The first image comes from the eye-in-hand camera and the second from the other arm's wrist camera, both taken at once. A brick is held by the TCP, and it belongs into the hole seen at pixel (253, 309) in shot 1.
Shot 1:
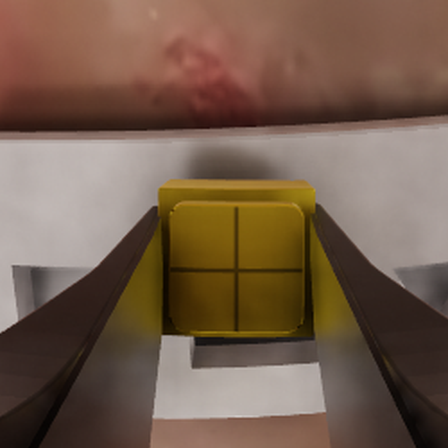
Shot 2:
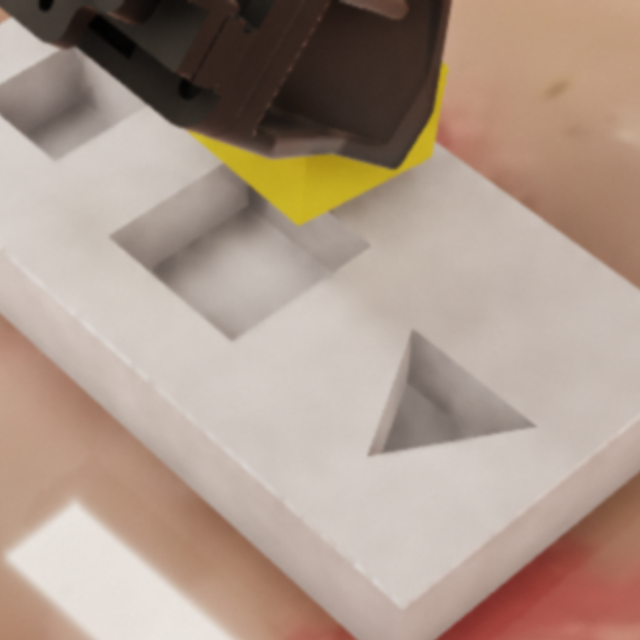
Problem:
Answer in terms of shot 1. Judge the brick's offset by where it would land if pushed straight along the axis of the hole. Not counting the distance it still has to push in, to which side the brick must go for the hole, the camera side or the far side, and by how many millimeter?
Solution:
To the far side, 19.4 mm.
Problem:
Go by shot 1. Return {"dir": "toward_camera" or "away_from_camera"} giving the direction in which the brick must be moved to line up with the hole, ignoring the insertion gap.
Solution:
{"dir": "away_from_camera"}
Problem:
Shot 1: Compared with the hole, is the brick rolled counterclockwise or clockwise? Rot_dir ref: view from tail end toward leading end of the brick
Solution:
Clockwise
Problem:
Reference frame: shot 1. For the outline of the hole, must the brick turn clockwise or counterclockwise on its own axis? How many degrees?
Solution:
Counterclockwise, 3 degrees
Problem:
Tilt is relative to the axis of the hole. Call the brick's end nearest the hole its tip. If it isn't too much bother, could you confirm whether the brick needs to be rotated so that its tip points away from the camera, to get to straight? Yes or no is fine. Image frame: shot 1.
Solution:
No
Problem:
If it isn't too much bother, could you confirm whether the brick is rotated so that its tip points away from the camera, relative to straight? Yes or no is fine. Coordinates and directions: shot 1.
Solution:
Yes
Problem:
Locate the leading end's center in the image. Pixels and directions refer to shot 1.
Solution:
(237, 247)
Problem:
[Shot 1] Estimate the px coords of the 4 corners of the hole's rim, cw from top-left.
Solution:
(182, 249), (318, 243), (321, 362), (191, 368)
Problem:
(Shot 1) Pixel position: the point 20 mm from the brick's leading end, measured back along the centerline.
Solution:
(236, 266)
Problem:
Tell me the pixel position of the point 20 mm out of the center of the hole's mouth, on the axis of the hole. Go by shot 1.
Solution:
(255, 341)
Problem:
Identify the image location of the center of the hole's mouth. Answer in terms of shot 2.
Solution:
(239, 241)
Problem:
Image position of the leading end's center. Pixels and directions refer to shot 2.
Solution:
(308, 143)
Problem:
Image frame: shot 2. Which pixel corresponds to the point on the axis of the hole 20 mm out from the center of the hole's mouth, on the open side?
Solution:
(237, 155)
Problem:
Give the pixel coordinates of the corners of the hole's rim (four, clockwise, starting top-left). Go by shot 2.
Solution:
(107, 236), (246, 148), (372, 245), (231, 342)
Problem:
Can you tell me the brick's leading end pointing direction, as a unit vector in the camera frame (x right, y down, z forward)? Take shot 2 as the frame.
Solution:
[-0.07, 0.59, 0.80]
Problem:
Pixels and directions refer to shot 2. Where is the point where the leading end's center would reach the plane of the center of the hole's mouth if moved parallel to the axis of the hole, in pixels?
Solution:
(307, 179)
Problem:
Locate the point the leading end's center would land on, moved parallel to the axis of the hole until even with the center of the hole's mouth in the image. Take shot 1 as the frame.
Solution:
(237, 237)
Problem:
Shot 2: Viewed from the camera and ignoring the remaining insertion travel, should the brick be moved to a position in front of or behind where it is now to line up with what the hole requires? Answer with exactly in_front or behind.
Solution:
in_front
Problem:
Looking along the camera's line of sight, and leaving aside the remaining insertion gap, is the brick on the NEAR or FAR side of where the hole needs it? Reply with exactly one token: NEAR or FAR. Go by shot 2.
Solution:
FAR
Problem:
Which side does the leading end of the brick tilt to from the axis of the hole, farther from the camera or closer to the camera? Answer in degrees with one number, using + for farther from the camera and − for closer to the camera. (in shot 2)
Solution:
-4
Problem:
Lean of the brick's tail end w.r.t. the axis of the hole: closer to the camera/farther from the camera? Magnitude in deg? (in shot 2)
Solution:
Farther, 4 degrees
